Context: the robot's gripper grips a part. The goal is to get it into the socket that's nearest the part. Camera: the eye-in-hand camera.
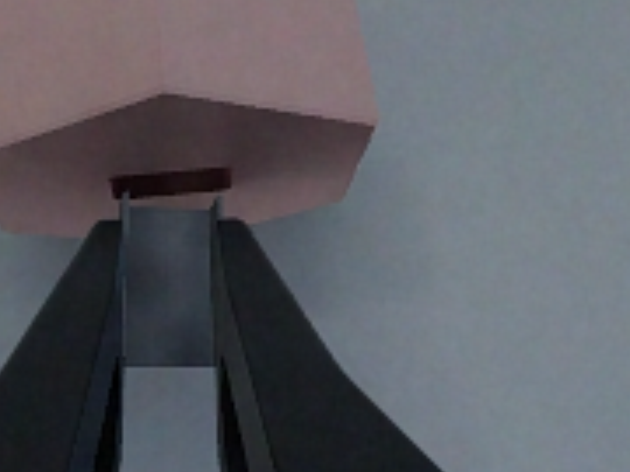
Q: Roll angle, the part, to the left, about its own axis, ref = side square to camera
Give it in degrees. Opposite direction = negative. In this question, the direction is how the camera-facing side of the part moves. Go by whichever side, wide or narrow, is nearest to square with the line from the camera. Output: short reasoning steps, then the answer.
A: Across its leading end, its midline runs from [120, 199] to [217, 203]
Square to the camera, that would run from [120, 202] to [218, 200]
So it's rolled about 10° to the right
Answer: -10
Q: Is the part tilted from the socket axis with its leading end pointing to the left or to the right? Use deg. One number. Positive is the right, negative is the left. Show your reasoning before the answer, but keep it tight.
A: Leading end at [169, 201]
10 mm back along its center line: [170, 280]
If it were straight, that would be at [175, 280]
The difference has a component of 5.2 px to the left
At about 8.24 px/mm, that's 5.2 / 8.24 = 0.6 mm
Its back end leans asin(0.6 / 10) = 3° that way, so its leading end points to the right
Answer: +3
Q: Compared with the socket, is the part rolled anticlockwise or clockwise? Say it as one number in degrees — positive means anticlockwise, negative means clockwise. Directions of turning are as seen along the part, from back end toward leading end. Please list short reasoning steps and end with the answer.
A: Across its leading end, its midline runs from [120, 199] to [217, 203]
Matched to the socket, that would run from [120, 203] to [218, 200]
So it's rolled about 11° clockwise
Answer: -11
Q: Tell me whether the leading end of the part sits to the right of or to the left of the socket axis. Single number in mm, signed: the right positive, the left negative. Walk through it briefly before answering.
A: Leading end at [169, 201], socket at [171, 183]
Gap along the axis ≈ 2.4 mm
Pushed straight in, it lands at [168, 183]
Its miss has a component of 3.7 px to the left
Scale that way ≈ 7.79 px/mm
Offset = 3.7 / 7.79 = 0.5 mm
Answer: -0.5
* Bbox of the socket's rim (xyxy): [108, 166, 233, 200]
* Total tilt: 4 deg
